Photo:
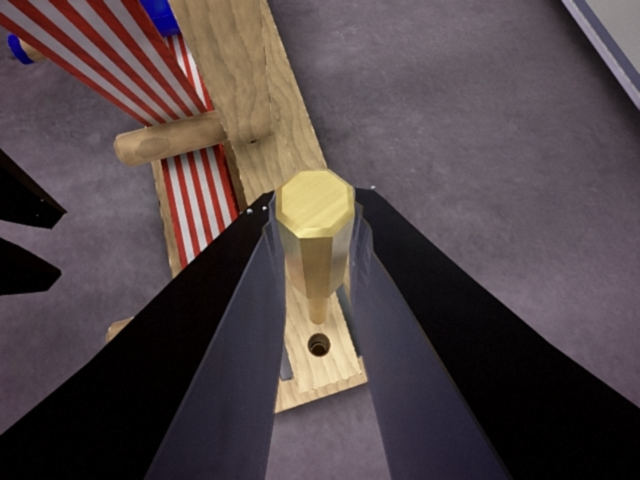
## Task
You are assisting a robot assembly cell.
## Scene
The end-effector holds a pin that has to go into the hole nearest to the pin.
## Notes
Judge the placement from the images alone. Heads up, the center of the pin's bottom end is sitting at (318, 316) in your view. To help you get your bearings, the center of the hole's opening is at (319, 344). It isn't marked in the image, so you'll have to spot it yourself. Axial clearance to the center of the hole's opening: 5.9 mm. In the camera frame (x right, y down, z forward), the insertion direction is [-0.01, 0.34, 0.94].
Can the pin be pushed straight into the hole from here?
No. Tilt the pin's upper end 4° toward the bottom of the picture, pivoting on its leading end. Move the pin 8.6 mm toward the bottom of the picture. Then slide it straight in.
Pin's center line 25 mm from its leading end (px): (317, 295)
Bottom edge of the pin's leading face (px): (318, 325)
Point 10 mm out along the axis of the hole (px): (319, 342)
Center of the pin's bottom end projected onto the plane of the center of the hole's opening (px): (318, 319)
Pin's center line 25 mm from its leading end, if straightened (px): (318, 302)
